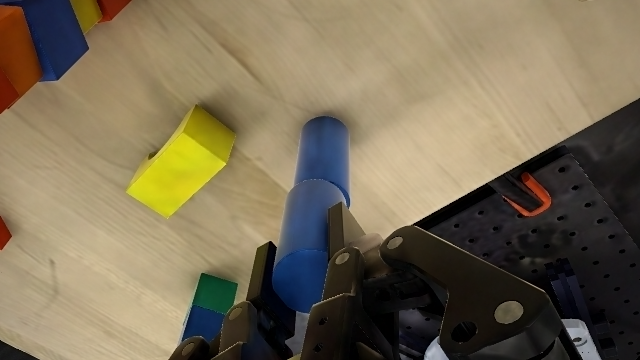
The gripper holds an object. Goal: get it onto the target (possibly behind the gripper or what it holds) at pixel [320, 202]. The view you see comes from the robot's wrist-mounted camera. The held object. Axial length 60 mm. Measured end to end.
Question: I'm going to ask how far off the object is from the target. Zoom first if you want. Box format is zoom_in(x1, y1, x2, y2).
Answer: zoom_in(190, 60, 490, 360)
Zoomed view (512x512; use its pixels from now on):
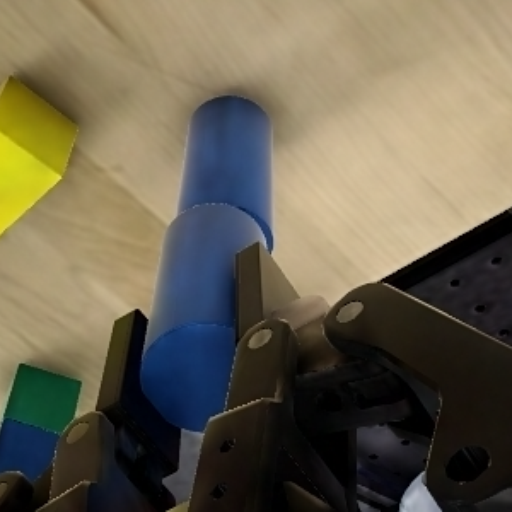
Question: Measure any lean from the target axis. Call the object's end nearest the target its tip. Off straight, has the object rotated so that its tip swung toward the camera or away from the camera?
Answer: Away from the camera
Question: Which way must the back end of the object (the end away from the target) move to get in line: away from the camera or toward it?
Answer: Away from the camera
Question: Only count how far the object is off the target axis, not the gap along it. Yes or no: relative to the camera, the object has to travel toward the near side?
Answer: No
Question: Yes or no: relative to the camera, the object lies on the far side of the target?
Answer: No
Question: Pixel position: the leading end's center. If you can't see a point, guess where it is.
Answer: (214, 250)
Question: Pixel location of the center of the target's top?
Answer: (223, 243)
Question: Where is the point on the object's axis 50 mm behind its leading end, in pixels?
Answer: (208, 354)
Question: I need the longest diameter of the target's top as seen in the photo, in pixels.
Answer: 101 px
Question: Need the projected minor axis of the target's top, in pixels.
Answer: 76 px
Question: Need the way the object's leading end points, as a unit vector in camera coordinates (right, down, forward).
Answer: [0.02, -0.42, 0.91]
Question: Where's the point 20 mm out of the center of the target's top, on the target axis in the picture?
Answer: (219, 292)
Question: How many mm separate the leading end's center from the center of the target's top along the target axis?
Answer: 8.9 mm
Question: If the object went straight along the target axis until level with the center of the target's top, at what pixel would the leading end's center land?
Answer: (215, 229)
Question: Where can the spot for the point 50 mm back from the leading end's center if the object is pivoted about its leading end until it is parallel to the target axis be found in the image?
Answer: (203, 392)
